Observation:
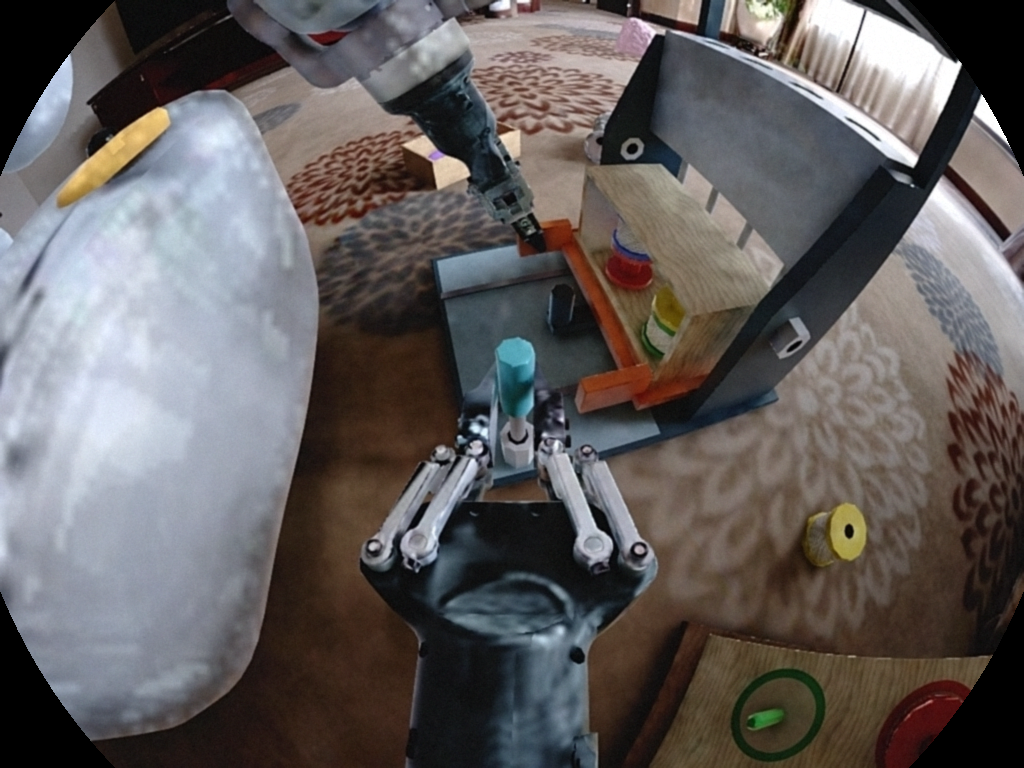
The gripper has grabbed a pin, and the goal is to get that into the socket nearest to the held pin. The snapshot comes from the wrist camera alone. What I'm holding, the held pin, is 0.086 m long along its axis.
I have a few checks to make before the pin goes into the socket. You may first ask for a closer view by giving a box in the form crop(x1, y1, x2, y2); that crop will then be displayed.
crop(460, 380, 560, 480)
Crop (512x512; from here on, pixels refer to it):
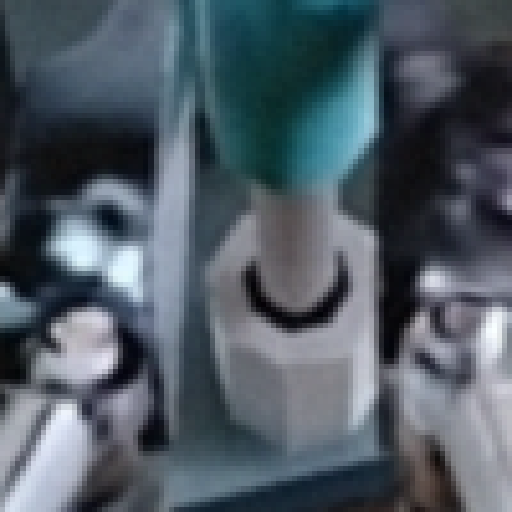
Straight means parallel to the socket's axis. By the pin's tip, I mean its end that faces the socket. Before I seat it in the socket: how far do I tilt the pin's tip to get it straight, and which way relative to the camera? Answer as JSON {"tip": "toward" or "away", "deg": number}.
{"tip": "away", "deg": 6}
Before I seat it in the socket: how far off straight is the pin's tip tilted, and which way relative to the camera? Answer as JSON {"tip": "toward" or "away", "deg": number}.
{"tip": "toward", "deg": 6}
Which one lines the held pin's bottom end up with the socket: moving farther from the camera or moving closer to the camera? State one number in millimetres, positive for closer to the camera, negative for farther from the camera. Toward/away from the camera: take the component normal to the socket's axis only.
-2.6
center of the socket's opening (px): (297, 281)
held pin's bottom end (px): (297, 296)
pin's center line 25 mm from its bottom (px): (293, 196)
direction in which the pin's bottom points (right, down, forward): [0.03, 0.58, 0.81]
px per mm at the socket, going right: 7.9
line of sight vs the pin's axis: 27°
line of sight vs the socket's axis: 22°
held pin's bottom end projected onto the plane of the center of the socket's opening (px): (297, 300)
